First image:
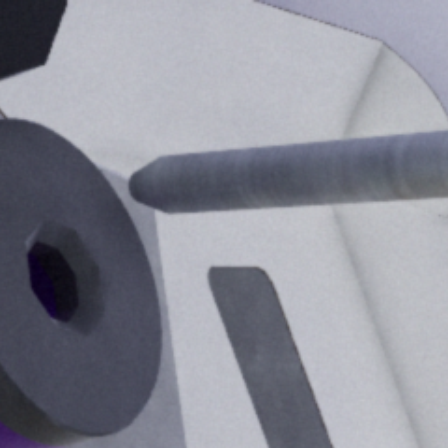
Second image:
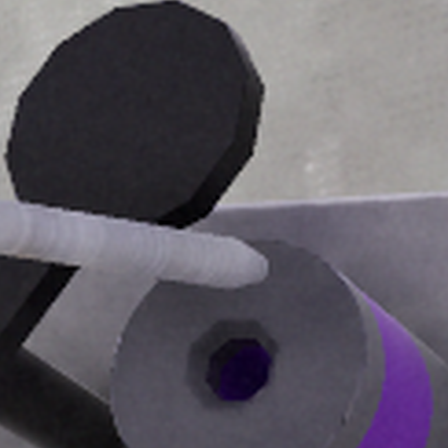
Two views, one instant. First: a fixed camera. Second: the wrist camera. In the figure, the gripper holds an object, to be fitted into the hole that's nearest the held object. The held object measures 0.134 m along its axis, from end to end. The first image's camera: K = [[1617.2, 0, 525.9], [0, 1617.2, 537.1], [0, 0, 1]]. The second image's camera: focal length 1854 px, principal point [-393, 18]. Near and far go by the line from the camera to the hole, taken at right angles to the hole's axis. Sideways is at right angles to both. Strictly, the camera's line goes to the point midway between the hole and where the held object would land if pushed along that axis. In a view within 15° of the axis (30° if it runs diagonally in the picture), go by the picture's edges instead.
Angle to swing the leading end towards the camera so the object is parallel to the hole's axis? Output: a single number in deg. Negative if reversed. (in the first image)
19

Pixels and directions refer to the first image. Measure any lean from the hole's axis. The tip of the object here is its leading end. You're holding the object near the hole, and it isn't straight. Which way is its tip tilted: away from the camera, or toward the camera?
away

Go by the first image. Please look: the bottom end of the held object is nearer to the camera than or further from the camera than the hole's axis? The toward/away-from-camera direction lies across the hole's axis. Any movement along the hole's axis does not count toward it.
further

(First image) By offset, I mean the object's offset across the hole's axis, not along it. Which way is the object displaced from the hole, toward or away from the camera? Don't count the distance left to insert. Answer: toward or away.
away

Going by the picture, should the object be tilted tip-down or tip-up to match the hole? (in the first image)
tip-down

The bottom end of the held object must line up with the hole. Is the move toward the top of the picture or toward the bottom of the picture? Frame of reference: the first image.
down

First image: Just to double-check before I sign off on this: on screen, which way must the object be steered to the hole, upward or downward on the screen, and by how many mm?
Downward, 5.4 mm
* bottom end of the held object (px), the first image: [138, 187]
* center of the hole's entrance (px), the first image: [66, 277]
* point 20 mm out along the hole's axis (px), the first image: [263, 214]
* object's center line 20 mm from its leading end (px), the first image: [303, 174]
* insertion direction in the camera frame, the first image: [-0.91, 0.20, 0.36]
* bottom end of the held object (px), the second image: [259, 268]
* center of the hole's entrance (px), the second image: [230, 364]
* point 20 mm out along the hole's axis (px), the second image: [122, 283]
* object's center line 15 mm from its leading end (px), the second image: [146, 250]
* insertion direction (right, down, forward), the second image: [0.69, 0.48, 0.53]
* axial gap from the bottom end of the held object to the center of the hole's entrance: 5.3 mm
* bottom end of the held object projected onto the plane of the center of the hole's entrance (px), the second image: [286, 289]
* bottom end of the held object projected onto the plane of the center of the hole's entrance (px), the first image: [89, 203]
